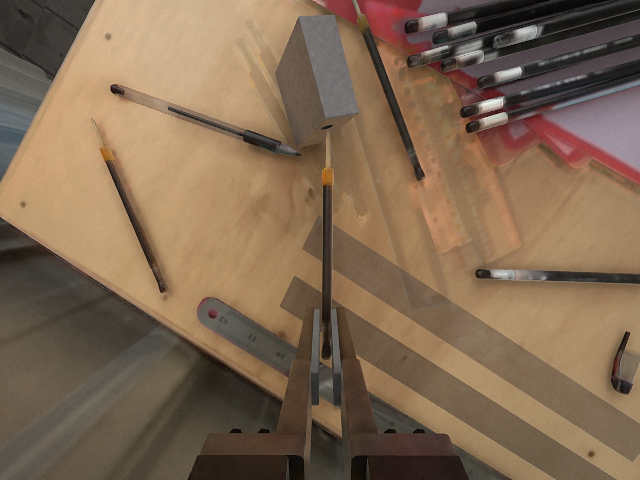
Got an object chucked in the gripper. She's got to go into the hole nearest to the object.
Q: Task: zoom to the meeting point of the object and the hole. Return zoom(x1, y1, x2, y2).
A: zoom(280, 100, 380, 200)
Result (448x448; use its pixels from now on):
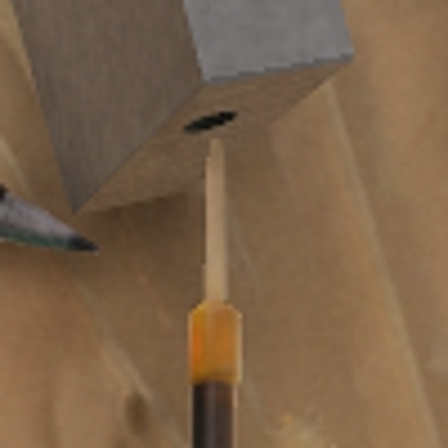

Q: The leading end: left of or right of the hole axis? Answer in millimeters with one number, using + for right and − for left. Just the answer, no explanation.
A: 0.2

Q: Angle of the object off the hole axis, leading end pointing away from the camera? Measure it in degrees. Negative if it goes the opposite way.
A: 6

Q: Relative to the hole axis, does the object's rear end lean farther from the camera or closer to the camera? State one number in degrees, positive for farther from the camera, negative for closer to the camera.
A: -6

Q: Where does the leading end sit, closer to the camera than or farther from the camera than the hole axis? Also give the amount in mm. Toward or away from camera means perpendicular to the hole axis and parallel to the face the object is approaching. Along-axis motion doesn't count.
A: Hard to tell from this view: probably between 6.0 mm closer and 5.0 mm farther. A closer look or another angle would help.

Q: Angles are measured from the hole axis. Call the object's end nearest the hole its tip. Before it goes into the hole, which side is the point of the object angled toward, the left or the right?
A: It's angled toward the right.

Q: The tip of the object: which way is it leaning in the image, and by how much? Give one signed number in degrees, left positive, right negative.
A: -16°

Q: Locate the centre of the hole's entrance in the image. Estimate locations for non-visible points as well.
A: (210, 122)

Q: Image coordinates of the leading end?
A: (216, 139)

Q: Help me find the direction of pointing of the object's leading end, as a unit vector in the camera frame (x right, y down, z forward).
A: [0.01, -1.00, -0.05]

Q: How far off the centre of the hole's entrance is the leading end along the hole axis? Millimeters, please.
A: 2.2 mm

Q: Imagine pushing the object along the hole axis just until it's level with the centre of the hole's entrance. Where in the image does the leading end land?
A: (211, 121)
